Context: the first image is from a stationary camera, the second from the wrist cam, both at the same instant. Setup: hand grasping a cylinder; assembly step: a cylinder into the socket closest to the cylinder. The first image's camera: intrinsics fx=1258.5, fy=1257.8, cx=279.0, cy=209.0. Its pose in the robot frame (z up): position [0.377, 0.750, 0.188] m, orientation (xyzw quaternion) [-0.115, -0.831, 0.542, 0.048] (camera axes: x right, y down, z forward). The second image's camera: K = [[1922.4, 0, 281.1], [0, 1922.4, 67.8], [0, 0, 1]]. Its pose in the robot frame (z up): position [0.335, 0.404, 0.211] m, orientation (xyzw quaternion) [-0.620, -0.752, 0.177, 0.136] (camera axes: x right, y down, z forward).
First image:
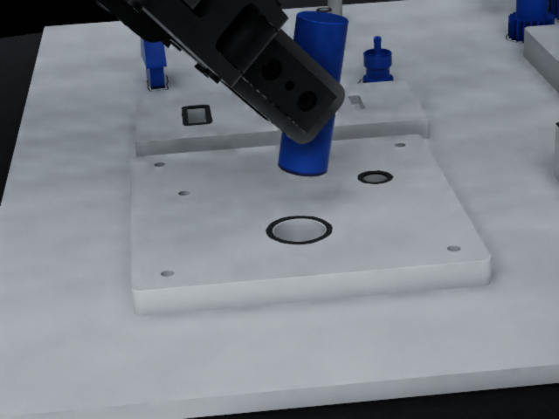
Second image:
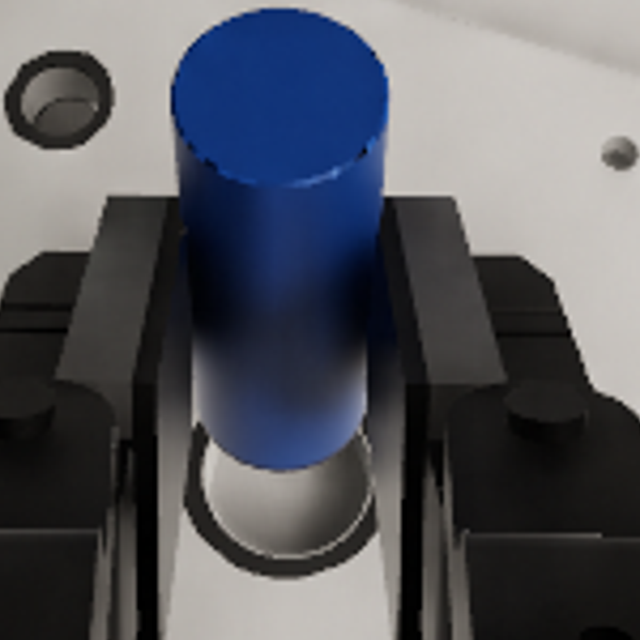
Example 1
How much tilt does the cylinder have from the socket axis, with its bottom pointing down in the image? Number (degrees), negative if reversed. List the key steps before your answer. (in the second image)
Bottom at (281, 394)
30 mm back along its center line: (280, 228)
If it were straight, that would be at (275, 287)
The difference has a component of 61.8 px up in the image
At about 11.81 px/mm, that's 61.8 / 11.81 = 5.2 mm
Its rear end leans asin(5.2 / 30) = 10° that way, so its bottom points down in the image
Answer: 10
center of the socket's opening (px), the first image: (299, 229)
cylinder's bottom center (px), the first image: (302, 168)
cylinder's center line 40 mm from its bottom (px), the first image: (318, 45)
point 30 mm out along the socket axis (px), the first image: (295, 143)
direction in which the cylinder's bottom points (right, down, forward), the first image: [-0.12, 0.93, 0.35]
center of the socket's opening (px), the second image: (288, 472)
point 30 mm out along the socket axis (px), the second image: (284, 389)
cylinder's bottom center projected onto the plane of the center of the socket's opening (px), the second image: (284, 451)
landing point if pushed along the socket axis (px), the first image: (304, 227)
